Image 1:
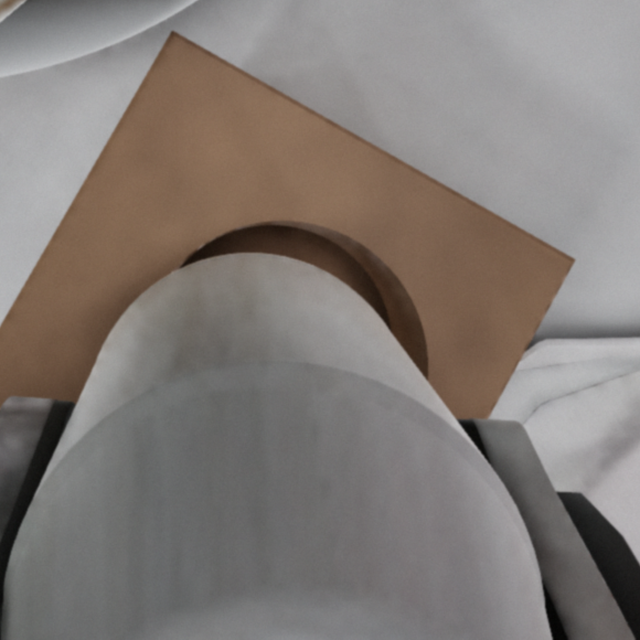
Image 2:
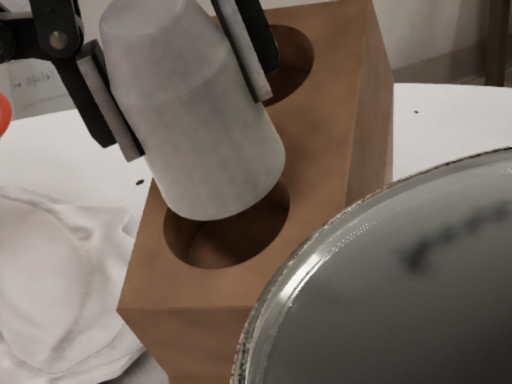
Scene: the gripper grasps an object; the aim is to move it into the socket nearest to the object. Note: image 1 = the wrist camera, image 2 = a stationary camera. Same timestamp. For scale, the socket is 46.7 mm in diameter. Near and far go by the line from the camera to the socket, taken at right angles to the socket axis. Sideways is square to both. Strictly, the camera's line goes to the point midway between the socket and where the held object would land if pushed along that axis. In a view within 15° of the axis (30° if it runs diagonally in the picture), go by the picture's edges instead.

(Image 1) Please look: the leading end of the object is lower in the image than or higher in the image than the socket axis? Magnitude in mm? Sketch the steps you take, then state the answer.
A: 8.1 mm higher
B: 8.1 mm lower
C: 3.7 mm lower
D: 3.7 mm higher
Leading end at (249, 411), socket at (282, 366)
Gap along the axis ≈ 15.6 mm
Pushed straight in, it lands at (245, 389)
Its miss has a component of 23.2 px toward the bottom of the picture
Scale that way ≈ 6.3 px/mm
Offset = 23.2 / 6.3 = 3.7 mm
=> C
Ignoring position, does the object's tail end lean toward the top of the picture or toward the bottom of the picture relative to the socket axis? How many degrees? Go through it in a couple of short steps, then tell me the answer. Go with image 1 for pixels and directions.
Leading end at (249, 411)
50 mm back along its center line: (272, 630)
If it were straight, that would be at (278, 567)
The difference has a component of 64.4 px toward the bottom of the picture
At about 14.22 px/mm, that's 64.4 / 14.22 = 4.5 mm
Its tail end leans asin(4.5 / 50) = 5° that way, so its leading end points toward the top of the picture
=> 5° down
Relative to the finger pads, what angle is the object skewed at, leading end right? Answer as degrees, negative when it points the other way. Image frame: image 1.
0
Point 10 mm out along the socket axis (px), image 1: (288, 377)
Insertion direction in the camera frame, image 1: [-0.01, 0.04, 1.00]
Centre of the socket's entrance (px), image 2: (225, 212)
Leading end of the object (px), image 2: (223, 170)
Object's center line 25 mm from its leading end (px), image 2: (197, 118)
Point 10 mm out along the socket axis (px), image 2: (216, 195)
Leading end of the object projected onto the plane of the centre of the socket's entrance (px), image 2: (237, 198)
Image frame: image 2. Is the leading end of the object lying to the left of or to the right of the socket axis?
Right
